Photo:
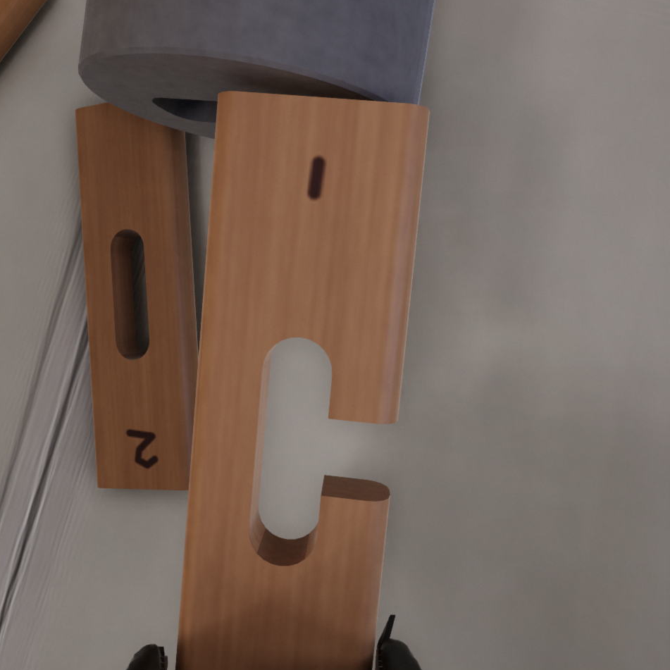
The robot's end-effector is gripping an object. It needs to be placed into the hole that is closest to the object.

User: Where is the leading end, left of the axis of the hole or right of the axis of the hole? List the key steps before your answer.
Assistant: Leading end at (323, 105), hole at (250, 115)
Gap along the axis ≈ 2.1 mm
Pushed straight in, it lands at (325, 89)
Its miss has a component of 69.9 px right
Scale that way ≈ 6.79 px/mm
Offset = 69.9 / 6.79 = 10.3 mm
Answer: Right
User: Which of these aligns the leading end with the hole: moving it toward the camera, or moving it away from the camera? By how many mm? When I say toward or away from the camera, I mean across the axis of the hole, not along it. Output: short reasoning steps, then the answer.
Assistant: Leading end at (323, 105), hole at (250, 115)
Gap along the axis ≈ 2.1 mm
Pushed straight in, it lands at (325, 89)
Its miss has a component of 37.8 px toward the camera
Scale that way ≈ 1.8 px/mm
Offset = 37.8 / 1.8 = 21.0 mm
Answer: 21.0 mm away
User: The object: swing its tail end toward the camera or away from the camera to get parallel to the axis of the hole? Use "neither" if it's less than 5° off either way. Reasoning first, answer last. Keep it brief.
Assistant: Leading end at (323, 105)
50 mm back along its center line: (290, 472)
If it were straight, that would be at (268, 473)
The difference has a component of 2.4 px away from the camera
At about 2.3 px/mm, that's 2.4 / 2.3 = 1.0 mm
Its tail end leans asin(1.0 / 50) = 1° that way, so its leading end points toward the camera
Answer: neither
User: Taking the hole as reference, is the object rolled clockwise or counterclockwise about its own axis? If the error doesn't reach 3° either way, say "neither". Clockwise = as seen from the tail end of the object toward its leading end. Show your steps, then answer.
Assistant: Across its leading end, its midline runs from (219, 98) to (428, 113)
Matched to the hole, that would run from (227, 104) to (428, 106)
So it's rolled about 14° clockwise
Answer: Clockwise
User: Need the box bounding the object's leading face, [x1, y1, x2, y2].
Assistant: [218, 91, 429, 119]
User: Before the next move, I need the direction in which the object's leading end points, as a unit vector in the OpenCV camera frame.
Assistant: [0.09, -0.99, -0.09]
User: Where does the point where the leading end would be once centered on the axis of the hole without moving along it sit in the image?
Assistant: (248, 128)
